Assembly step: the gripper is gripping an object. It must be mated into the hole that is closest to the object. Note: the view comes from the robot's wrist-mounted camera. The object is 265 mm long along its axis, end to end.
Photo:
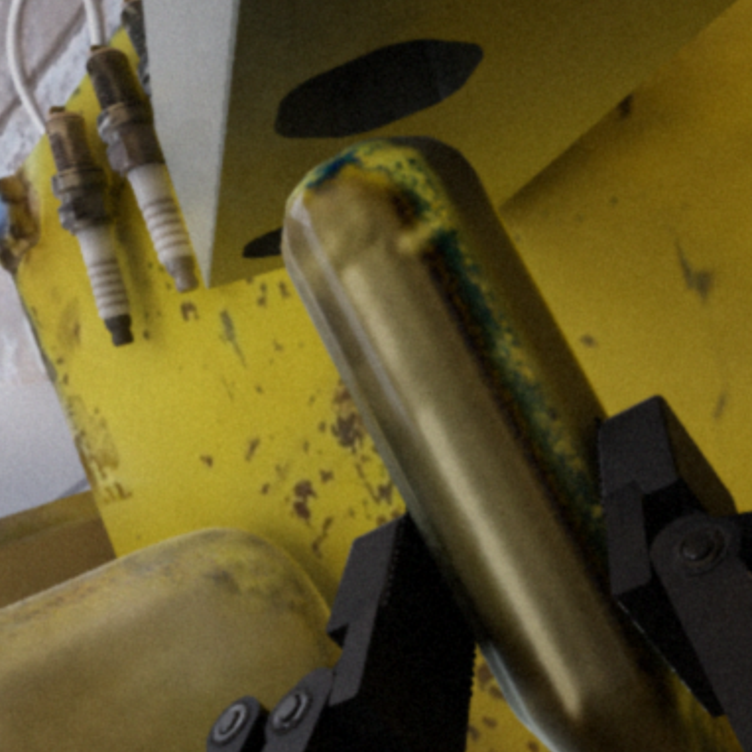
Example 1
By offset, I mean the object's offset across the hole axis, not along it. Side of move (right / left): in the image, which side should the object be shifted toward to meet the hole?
Right

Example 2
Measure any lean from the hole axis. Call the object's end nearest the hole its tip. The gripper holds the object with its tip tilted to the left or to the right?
The tip is tilted to the left.

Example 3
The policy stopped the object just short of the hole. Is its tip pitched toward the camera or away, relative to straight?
Its tip is pitched away from the camera.

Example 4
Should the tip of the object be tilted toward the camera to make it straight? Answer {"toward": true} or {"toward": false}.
{"toward": true}
